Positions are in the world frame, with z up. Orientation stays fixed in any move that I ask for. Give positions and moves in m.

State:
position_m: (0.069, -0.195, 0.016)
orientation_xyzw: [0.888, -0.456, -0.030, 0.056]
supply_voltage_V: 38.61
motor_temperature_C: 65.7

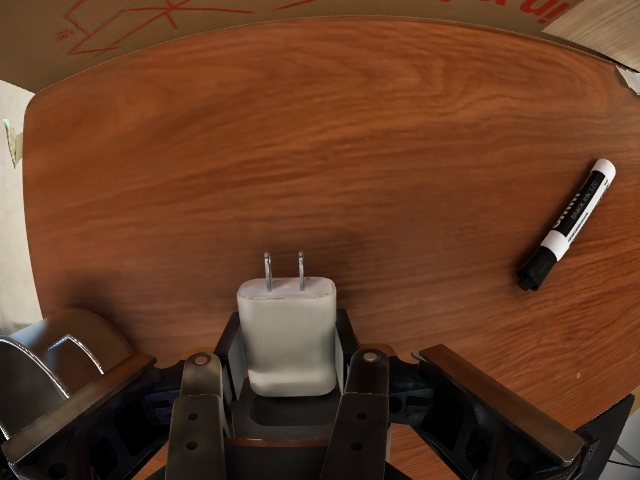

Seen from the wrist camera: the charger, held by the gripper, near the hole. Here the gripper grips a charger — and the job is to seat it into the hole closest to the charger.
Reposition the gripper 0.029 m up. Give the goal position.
(0.069, -0.195, 0.045)
